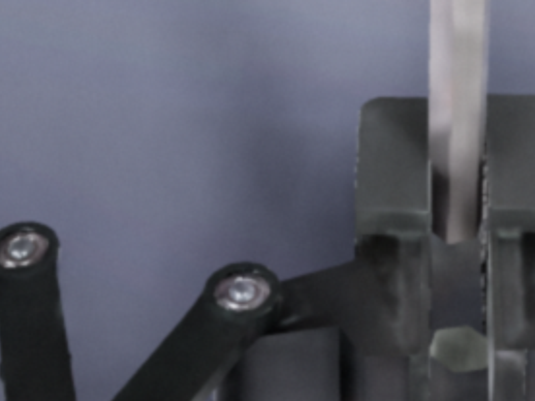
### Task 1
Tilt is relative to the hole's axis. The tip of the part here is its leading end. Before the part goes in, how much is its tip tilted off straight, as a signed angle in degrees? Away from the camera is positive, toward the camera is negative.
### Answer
+12°
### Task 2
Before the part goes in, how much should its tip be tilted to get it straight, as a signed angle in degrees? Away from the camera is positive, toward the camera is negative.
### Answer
-12°
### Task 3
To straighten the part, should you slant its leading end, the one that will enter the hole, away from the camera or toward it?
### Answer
toward
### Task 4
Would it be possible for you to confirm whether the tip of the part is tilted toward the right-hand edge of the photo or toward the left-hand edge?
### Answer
It is tilted toward the right-hand edge.
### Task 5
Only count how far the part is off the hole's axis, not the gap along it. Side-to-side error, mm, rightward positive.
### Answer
-2 mm
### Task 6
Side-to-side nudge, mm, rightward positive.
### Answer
2 mm
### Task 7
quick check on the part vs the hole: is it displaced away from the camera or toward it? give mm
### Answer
away from the camera, 5 mm
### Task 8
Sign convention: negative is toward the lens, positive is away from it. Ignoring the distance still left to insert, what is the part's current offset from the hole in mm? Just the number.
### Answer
5
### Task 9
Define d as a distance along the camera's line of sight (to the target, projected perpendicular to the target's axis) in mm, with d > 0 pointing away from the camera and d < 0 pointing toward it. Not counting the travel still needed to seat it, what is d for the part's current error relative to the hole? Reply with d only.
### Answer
5
